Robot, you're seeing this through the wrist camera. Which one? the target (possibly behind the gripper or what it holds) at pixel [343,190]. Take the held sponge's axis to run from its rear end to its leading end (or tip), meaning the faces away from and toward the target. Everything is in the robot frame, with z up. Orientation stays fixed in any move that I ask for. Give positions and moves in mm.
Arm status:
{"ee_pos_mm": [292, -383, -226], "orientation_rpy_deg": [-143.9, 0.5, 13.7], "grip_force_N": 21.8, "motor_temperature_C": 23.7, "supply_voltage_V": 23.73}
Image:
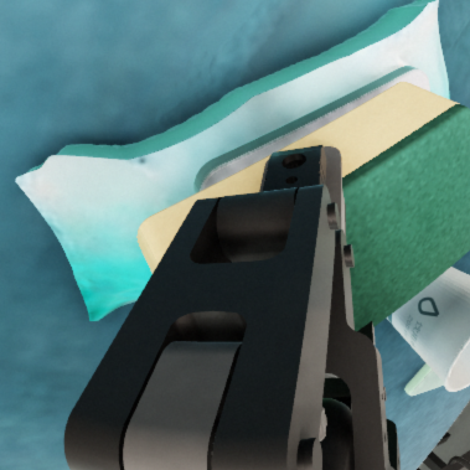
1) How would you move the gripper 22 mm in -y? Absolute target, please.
[292, -405, -226]
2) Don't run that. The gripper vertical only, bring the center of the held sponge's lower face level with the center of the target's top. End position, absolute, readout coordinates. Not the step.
[292, -383, -237]
